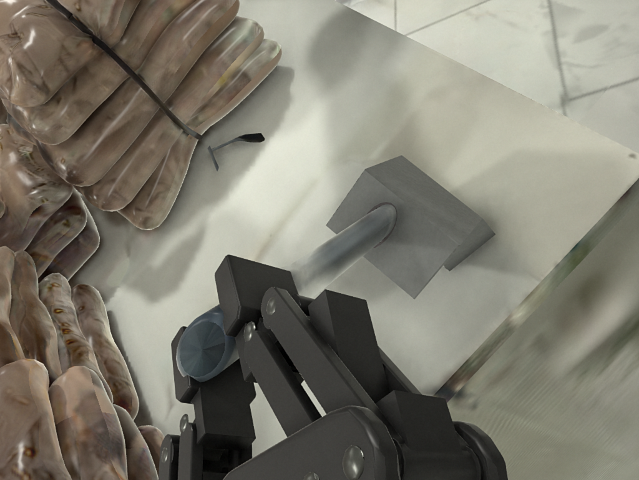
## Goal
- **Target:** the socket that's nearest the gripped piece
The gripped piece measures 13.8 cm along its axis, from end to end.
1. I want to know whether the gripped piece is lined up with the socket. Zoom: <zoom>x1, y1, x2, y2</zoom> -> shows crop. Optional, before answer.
<zoom>290, 160, 420, 290</zoom>
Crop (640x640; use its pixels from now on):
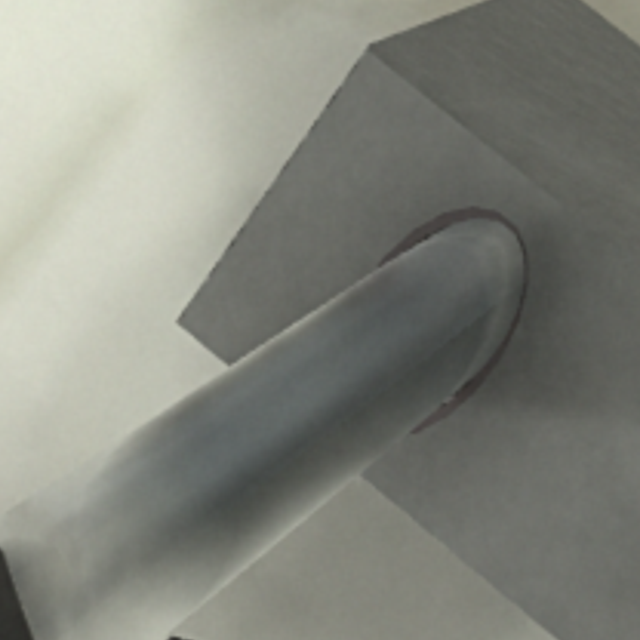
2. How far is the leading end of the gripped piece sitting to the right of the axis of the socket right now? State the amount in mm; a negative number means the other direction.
2.6
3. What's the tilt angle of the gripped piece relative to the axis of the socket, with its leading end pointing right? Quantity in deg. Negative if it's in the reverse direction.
-1
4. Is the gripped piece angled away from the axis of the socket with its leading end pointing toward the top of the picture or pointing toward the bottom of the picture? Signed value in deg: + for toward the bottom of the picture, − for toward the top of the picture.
-1
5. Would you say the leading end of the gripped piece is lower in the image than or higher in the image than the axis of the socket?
Higher
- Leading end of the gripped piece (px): [447, 312]
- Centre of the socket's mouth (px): [430, 323]
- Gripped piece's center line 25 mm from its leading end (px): [353, 380]
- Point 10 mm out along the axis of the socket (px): [393, 348]
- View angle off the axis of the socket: 23°
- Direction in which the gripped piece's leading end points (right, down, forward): [0.39, -0.24, 0.89]
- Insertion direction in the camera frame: [0.41, -0.23, 0.88]
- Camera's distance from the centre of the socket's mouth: 26.6 cm
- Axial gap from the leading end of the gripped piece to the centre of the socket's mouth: 3.3 mm
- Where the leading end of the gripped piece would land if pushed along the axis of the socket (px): [458, 304]
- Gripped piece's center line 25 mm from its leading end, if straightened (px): [348, 376]
